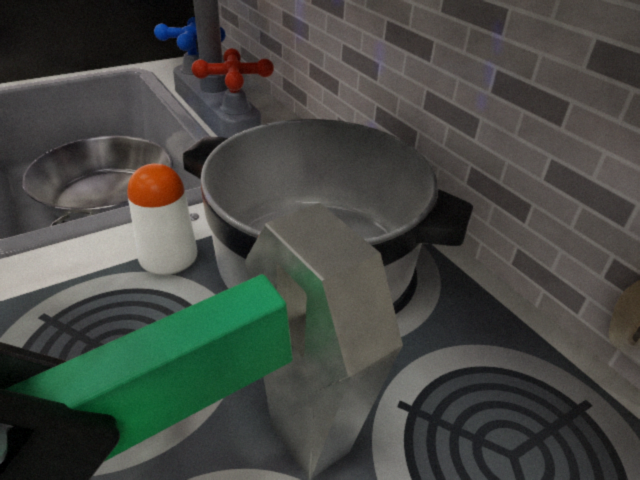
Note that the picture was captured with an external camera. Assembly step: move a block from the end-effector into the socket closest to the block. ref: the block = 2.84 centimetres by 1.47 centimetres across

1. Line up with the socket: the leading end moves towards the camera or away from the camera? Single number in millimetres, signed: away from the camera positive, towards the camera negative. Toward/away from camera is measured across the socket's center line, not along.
0.1

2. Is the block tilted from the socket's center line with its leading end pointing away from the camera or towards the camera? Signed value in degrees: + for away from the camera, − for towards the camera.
-6.9

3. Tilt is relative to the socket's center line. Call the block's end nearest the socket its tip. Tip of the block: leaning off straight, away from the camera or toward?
Toward

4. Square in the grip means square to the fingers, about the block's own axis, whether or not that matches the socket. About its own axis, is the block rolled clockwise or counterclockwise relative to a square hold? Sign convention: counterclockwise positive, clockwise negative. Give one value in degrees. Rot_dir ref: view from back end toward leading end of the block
-9.4

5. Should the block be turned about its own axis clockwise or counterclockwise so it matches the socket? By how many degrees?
Counterclockwise, 0.1°

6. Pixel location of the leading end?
[279, 317]

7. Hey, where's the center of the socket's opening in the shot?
[290, 312]

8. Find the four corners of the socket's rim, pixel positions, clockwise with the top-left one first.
[276, 261], [306, 293], [304, 359], [277, 327]

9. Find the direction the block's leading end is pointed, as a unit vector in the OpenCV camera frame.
[0.85, -0.37, 0.37]

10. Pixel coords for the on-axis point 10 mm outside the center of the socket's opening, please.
[262, 325]

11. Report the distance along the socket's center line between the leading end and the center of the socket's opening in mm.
4.1 mm

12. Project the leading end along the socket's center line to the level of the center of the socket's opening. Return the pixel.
[291, 312]
